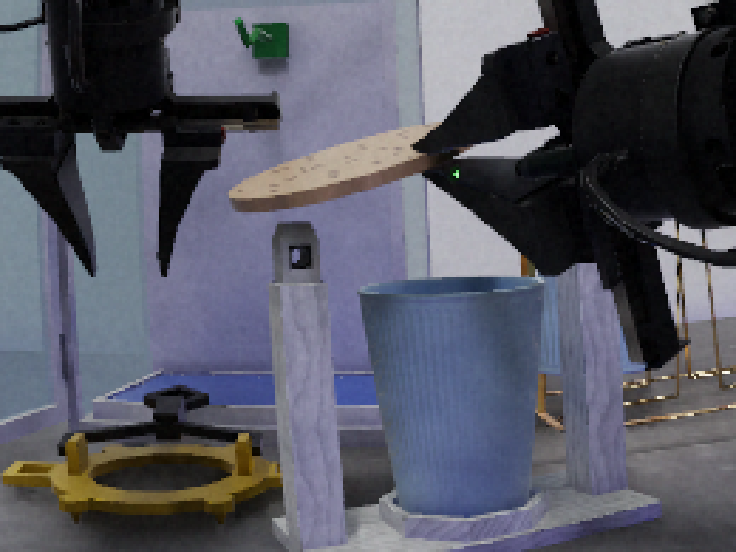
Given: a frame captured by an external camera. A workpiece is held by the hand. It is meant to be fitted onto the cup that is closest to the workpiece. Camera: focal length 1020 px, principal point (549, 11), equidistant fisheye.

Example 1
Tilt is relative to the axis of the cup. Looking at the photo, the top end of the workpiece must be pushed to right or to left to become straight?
right

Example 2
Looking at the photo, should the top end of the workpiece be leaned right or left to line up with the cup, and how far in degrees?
Right, 13.6°

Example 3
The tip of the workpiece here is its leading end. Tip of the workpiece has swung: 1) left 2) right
2

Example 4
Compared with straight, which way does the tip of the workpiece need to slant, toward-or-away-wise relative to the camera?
Toward the camera

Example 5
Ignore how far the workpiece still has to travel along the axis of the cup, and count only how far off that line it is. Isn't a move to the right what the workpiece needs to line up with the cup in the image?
Yes

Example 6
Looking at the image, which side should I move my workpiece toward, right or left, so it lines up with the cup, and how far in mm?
Right, 38 mm
